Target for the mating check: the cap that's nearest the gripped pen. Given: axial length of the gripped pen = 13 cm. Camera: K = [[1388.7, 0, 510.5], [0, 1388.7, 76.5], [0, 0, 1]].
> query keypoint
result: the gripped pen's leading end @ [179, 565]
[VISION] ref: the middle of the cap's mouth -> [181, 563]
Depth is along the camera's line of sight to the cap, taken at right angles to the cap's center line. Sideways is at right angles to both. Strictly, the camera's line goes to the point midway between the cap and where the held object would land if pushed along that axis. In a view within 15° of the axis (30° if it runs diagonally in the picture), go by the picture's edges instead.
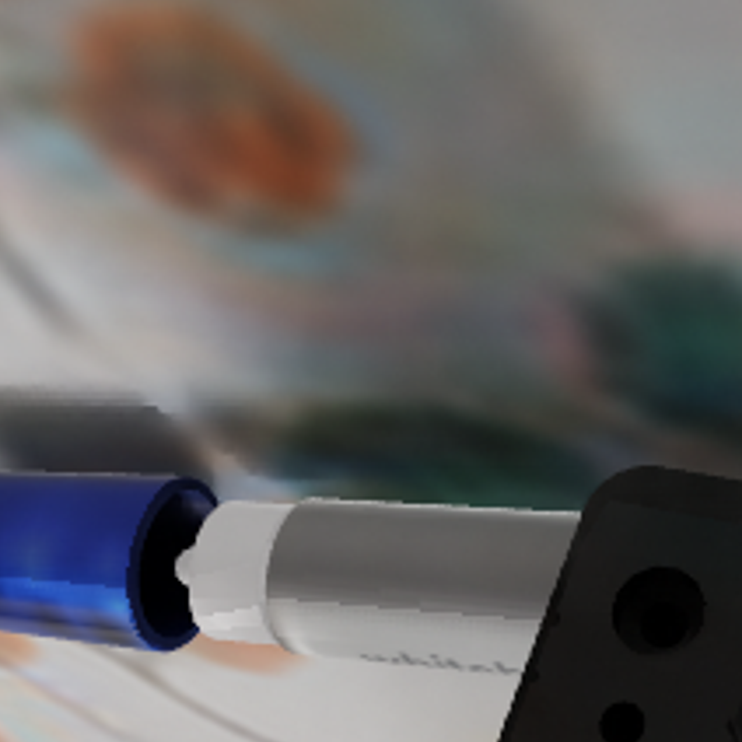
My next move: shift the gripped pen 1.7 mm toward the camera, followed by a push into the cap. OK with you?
No. That move goes the wrong way. Move the gripped pen 1.7 mm away from the camera. Then guide it straight in.
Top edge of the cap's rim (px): [192, 489]
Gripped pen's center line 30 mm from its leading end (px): [464, 587]
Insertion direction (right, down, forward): [-0.93, 0.06, 0.37]
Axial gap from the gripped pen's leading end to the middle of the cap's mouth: 0.9 mm
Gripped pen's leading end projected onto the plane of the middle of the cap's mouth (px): [171, 565]
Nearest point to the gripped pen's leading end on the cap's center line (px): [189, 563]
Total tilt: 0°
